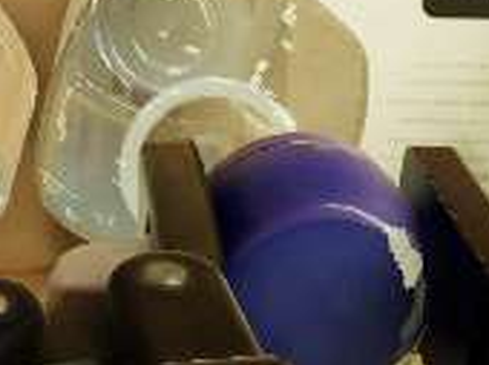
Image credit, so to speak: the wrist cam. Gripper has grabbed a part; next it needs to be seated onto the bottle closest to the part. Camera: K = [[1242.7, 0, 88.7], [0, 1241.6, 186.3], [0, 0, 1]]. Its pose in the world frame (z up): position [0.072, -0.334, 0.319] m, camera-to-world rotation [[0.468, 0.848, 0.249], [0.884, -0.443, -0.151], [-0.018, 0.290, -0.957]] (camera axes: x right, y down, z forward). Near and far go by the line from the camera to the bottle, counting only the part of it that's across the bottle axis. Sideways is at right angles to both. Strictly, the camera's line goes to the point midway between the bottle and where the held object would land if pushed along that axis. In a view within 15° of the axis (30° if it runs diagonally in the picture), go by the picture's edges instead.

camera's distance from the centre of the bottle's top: 20.6 cm
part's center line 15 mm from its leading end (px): (311, 281)
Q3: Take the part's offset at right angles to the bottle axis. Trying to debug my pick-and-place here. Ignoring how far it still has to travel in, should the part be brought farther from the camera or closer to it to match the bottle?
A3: Farther
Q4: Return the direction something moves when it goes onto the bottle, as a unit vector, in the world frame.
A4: [0.00, 0.00, -1.00]
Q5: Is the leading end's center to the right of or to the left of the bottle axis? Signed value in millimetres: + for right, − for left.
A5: +8
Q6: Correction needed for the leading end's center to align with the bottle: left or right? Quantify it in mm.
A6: left, 8 mm
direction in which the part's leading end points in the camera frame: [-0.03, -0.42, 0.91]
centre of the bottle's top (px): (219, 199)
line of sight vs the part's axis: 29.0°
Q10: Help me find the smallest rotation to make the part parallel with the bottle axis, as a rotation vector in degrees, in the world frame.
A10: [-1, -9, 0]
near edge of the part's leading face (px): (258, 134)
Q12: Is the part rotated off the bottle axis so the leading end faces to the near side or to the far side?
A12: near side
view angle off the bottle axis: 18.1°
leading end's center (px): (289, 228)
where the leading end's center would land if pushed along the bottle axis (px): (261, 161)
